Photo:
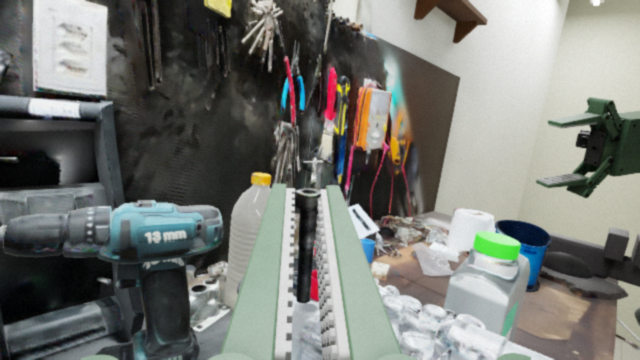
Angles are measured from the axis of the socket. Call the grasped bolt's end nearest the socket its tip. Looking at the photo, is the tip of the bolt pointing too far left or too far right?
It's pointing too far right.

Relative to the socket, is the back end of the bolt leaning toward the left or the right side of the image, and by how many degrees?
Toward the left side, 3 degrees

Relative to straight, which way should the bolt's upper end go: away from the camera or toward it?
Its upper end should go away from the camera.

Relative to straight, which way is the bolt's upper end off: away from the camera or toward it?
Its upper end is off toward the camera.

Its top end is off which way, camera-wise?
Toward the camera.

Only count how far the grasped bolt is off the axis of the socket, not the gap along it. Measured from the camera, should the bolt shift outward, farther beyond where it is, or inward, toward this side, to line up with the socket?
Inward

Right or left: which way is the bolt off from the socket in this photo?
It's off to the left.
